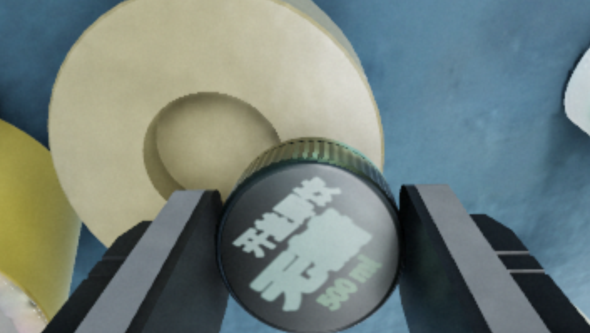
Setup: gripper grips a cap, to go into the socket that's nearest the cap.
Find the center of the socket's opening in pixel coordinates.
(213, 160)
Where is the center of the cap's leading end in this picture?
(311, 215)
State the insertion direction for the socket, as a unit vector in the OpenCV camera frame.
[0.06, -0.38, 0.92]
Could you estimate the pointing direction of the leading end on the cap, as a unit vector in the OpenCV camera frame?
[0.07, -0.21, 0.98]
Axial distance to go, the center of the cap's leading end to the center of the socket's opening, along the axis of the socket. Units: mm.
18.6 mm
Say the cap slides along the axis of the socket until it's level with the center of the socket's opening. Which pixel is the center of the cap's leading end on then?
(312, 171)
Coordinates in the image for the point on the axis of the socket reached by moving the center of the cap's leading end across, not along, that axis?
(193, 202)
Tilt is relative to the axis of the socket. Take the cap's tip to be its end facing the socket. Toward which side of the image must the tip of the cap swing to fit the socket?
Left
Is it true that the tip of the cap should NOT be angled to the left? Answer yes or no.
no
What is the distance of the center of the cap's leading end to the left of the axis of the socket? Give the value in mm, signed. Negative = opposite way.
-22.4
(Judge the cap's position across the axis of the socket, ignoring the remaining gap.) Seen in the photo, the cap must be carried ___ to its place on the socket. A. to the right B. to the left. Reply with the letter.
B
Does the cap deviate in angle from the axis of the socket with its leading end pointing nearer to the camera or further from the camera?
further
